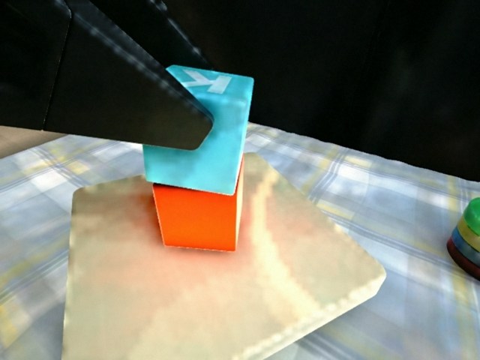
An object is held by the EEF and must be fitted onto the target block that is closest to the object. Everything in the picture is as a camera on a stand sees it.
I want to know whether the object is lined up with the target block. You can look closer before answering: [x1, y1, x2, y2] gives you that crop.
[130, 40, 330, 240]
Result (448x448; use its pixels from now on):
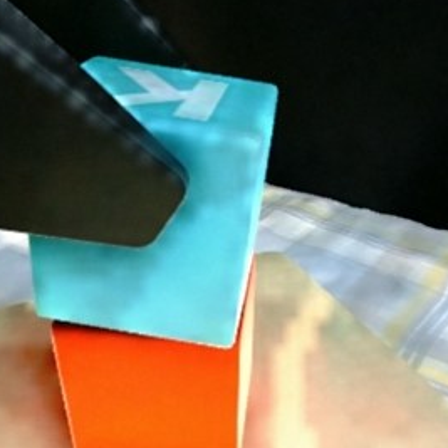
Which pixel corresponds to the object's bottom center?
[156, 282]
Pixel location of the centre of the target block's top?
[163, 281]
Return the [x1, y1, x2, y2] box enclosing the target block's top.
[45, 237, 256, 340]
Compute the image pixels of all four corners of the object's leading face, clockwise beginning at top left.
[97, 229], [252, 255], [232, 351], [33, 317]
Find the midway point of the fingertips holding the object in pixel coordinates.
[191, 169]
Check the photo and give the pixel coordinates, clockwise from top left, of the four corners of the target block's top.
[103, 237], [256, 246], [241, 340], [45, 326]
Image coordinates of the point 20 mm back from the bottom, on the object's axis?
[161, 166]
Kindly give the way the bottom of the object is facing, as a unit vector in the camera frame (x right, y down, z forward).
[-0.13, 0.81, 0.57]
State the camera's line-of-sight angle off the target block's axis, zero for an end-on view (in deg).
58.9
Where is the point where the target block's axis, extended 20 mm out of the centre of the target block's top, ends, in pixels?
[155, 167]
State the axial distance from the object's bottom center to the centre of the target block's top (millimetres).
1.5
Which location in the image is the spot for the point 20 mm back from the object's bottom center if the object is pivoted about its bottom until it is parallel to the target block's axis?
[147, 164]
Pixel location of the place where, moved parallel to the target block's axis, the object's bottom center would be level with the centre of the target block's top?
[157, 290]
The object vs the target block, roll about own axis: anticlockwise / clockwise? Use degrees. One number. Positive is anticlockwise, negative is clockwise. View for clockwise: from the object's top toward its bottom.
-1.5
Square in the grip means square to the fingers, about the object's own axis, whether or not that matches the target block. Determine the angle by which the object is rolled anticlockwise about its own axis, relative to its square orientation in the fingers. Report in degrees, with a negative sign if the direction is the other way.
-1.6
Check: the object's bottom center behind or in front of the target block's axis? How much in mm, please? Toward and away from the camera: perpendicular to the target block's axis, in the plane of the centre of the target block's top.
2.6 mm in front
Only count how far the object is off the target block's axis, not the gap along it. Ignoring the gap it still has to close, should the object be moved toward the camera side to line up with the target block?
No
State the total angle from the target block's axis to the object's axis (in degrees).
5.9
